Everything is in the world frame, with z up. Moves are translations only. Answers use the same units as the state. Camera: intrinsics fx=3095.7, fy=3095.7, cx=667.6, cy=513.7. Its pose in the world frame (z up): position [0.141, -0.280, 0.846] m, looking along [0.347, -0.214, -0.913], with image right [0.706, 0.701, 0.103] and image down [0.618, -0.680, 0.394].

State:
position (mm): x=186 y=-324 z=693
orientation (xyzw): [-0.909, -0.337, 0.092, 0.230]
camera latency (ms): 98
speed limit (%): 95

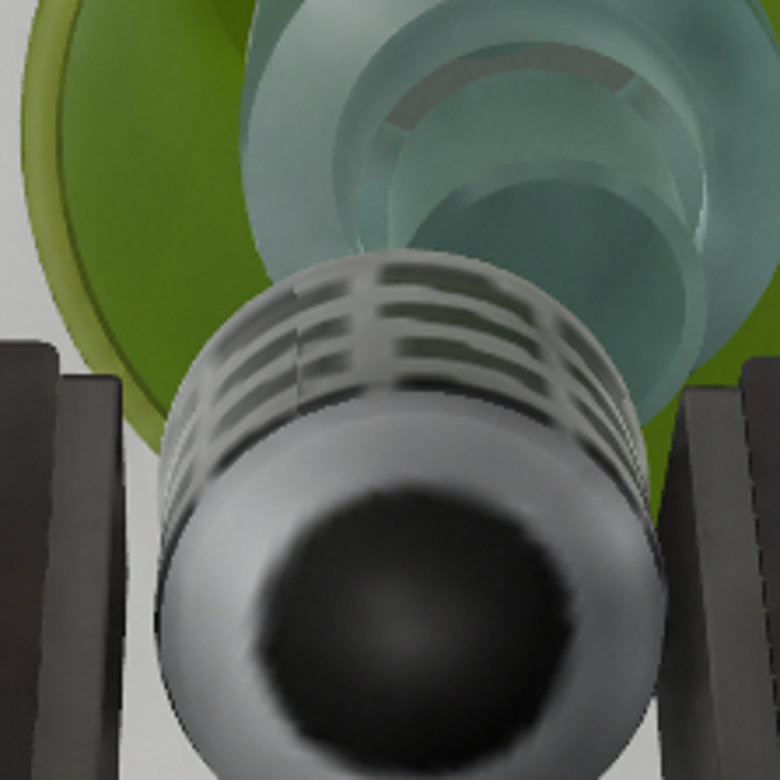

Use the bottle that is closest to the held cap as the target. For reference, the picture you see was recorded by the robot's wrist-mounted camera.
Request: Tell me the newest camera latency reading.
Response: 98 ms
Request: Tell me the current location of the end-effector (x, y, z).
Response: x=186 y=-324 z=693
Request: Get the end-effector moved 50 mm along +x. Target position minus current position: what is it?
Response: x=50 y=0 z=0
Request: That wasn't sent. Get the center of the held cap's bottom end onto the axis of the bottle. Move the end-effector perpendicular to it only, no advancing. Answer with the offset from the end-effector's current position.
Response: x=6 y=8 z=0
